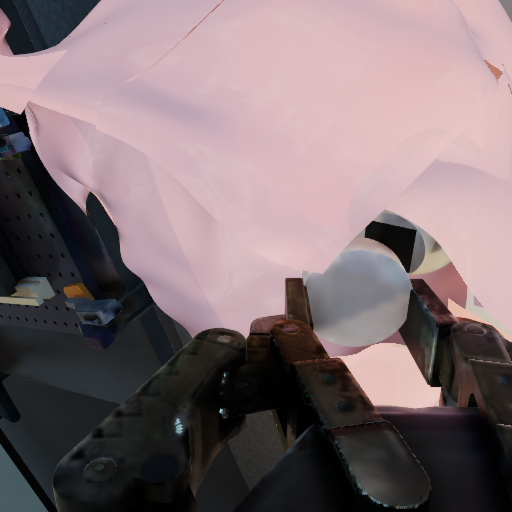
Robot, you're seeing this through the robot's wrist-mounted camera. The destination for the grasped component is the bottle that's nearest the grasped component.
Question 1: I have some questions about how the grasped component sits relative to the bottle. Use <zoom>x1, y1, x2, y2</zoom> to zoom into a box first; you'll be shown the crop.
<zoom>280, 180, 470, 370</zoom>
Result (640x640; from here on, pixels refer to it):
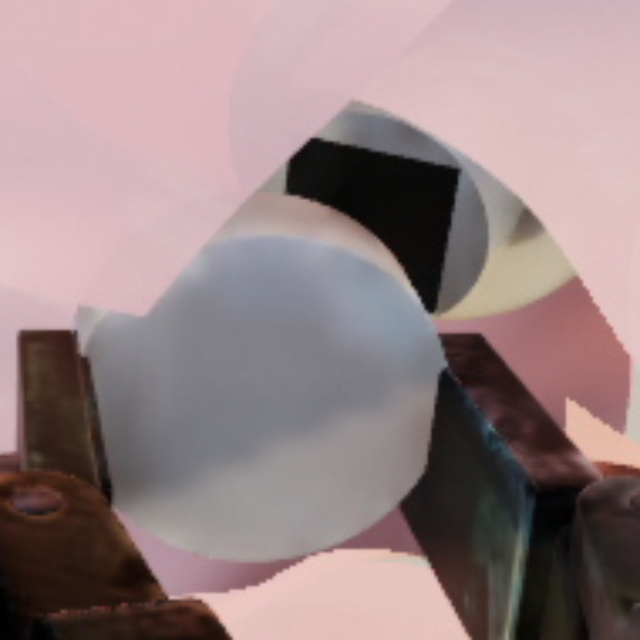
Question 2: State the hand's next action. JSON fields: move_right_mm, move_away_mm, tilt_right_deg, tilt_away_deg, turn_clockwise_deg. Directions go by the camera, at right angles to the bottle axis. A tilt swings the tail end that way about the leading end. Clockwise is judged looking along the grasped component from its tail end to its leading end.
{"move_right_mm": 3.1, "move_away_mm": -2.4, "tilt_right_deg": -21, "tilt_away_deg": 19, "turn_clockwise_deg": 0}
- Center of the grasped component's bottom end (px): (243, 354)
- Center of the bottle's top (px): (363, 224)
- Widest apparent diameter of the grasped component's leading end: 354 px
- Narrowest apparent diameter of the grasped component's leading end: 308 px
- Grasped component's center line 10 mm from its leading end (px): (255, 397)
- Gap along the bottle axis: 32.6 mm
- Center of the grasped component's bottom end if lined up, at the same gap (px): (276, 356)
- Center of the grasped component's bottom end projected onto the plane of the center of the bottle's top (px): (333, 224)
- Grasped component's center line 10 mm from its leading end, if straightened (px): (211, 402)
